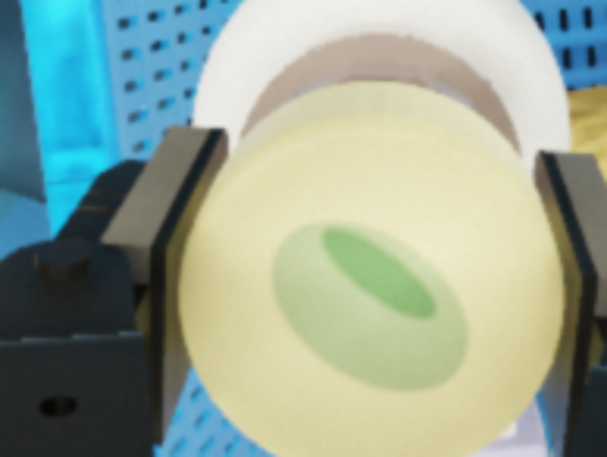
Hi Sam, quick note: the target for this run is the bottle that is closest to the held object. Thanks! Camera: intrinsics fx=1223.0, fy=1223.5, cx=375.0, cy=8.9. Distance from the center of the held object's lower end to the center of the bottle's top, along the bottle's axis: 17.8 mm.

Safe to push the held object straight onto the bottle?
Not yet. Swing the held object's tail end 5° toward the top of the picture, pivoting on its leading end. Then push it straight on.

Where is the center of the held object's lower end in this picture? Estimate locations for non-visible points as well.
x=374, y=245

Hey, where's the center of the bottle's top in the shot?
x=378, y=203

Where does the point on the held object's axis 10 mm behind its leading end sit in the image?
x=372, y=277

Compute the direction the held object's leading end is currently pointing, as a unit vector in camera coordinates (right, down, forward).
[0.02, -0.17, 0.99]

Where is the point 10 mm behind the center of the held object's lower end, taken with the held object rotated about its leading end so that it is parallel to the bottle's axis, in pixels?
x=373, y=270

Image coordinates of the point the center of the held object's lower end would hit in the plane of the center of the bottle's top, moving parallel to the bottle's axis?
x=376, y=208

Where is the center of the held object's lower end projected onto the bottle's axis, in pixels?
x=376, y=239
